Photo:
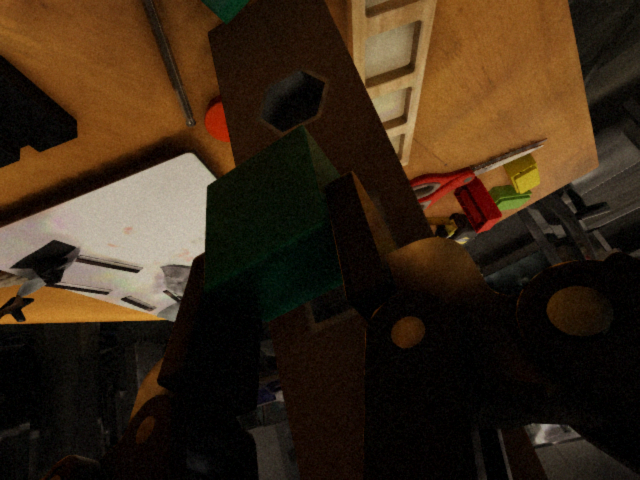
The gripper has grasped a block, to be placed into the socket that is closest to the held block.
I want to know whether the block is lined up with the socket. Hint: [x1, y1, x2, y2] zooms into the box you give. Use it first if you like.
[190, 160, 450, 420]
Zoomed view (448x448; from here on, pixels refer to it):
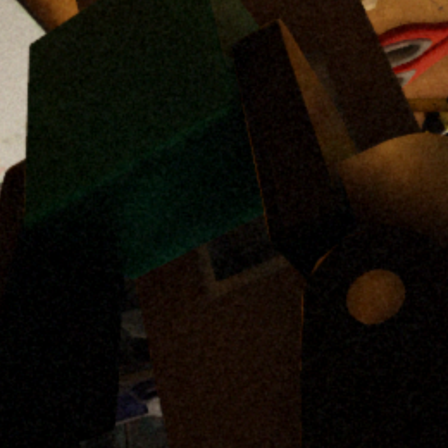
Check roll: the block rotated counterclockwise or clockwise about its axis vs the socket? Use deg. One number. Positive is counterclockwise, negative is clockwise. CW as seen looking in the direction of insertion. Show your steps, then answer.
Across its leading end, its midline runs from (124, 188) to (288, 108)
Matched to the socket, that would run from (124, 189) to (288, 108)
So it's rolled about 0°
Answer: 0
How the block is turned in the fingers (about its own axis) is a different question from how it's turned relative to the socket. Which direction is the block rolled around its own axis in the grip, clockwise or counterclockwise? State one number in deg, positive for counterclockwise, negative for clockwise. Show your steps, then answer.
Across its leading end, its midline runs from (124, 188) to (288, 108)
Square in the fingers, that would run from (124, 190) to (287, 107)
So it's rolled about 1° clockwise
Answer: -1
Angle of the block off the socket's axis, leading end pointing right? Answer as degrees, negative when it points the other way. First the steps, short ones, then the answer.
Leading end at (202, 150)
20 mm back along its center line: (127, 87)
If it were straight, that would be at (144, 105)
The difference has a component of 20.5 px left
At about 6.6 px/mm, that's 20.5 / 6.6 = 3.1 mm
Its tail end leans asin(3.1 / 20) = 9° that way, so its leading end points right
Answer: 9
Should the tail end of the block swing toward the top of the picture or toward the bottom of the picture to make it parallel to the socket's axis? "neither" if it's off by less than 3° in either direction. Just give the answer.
Down
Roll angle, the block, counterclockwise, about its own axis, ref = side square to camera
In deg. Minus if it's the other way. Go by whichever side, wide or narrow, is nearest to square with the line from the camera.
-31
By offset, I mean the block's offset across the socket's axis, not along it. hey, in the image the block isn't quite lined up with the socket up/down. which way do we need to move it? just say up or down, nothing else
up
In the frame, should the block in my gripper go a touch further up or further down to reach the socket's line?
up
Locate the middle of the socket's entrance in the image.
(265, 170)
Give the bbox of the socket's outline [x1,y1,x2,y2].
[174, 65, 375, 281]
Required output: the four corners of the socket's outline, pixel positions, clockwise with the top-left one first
(174, 126), (312, 65), (375, 222), (215, 281)
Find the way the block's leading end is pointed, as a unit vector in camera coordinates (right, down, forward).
[0.49, 0.45, 0.75]
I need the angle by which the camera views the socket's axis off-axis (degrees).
24
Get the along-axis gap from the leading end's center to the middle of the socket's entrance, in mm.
25.7
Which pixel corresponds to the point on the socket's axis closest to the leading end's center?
(219, 127)
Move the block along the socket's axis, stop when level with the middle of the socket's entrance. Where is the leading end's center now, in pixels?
(252, 189)
